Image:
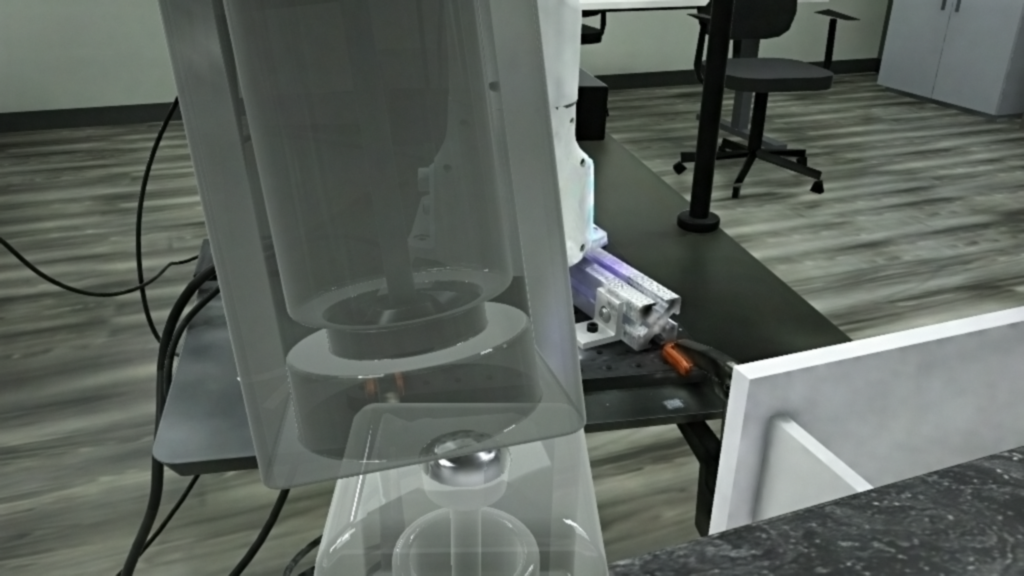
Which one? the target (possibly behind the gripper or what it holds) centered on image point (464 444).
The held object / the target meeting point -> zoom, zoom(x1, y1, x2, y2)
zoom(140, 26, 690, 576)
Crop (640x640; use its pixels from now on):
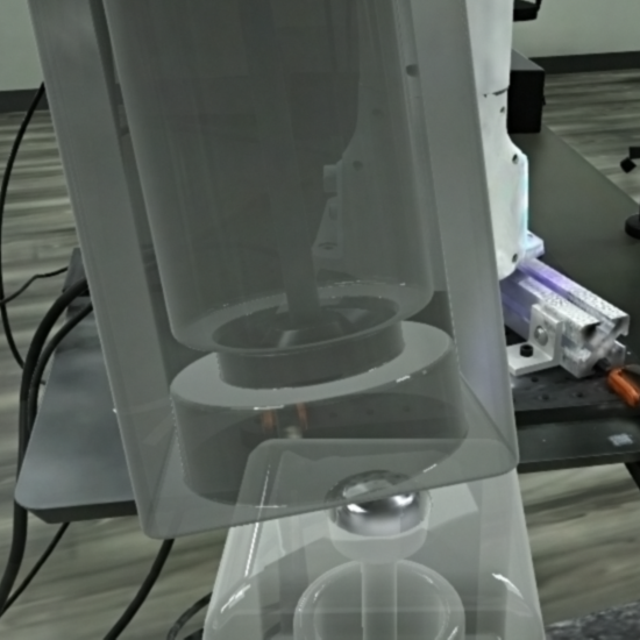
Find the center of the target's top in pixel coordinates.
(378, 486)
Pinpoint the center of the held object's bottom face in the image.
(326, 442)
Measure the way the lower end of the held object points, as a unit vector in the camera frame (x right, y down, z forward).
[0.13, 0.96, 0.23]
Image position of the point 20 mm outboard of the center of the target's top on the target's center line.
(376, 370)
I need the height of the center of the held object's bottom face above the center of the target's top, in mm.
9.7 mm
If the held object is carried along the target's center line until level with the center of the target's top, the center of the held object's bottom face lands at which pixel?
(329, 498)
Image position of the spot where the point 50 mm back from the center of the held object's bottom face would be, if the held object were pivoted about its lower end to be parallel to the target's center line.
(313, 96)
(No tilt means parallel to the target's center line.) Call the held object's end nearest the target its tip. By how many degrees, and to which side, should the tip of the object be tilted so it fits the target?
7.2° to the left
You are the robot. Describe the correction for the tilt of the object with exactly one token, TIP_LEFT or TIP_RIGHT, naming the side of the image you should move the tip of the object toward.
TIP_LEFT
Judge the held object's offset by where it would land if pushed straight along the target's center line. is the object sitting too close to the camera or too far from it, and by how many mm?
too close to the camera, 2.4 mm
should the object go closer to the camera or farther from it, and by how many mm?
farther from the camera, 2.4 mm
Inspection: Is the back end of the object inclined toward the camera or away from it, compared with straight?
The back end is inclined 12.3° away from the camera.
